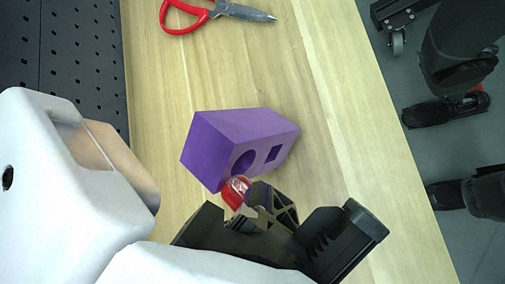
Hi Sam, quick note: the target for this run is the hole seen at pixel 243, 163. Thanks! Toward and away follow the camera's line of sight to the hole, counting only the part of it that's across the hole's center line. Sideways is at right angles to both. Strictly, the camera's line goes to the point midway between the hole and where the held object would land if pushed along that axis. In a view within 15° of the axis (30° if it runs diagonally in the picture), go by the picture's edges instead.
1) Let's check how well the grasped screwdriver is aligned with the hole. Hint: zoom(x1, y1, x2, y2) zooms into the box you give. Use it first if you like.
zoom(160, 100, 290, 230)
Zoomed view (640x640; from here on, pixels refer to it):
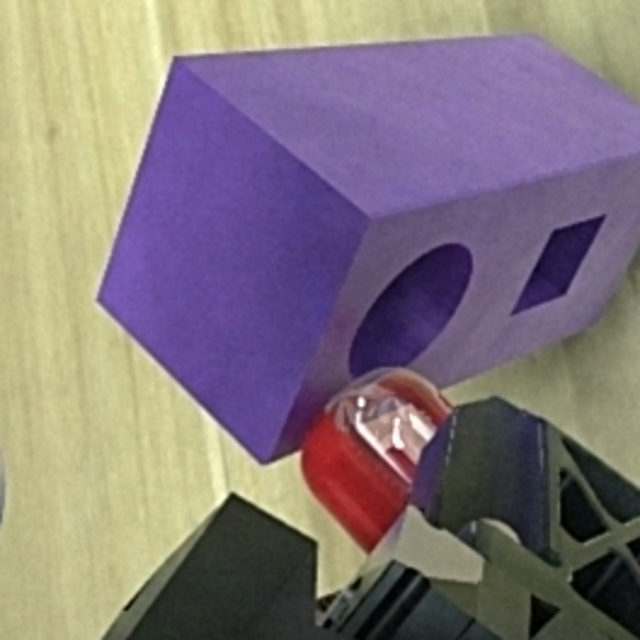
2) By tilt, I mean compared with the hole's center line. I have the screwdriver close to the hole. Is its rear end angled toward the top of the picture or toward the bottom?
Bottom
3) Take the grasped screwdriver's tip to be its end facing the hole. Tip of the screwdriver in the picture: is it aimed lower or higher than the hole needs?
higher
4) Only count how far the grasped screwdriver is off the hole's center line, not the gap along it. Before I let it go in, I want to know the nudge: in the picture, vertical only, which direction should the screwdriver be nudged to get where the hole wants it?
Up
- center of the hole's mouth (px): [412, 314]
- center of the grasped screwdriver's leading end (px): [346, 411]
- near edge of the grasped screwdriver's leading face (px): [324, 395]
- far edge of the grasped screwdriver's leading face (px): [366, 425]
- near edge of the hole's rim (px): [386, 286]
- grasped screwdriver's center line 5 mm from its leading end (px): [369, 435]
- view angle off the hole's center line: 66 degrees
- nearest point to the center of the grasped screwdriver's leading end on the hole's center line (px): [417, 318]
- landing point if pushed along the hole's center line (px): [341, 406]
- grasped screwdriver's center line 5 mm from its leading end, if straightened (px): [370, 434]
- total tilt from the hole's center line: 3 degrees
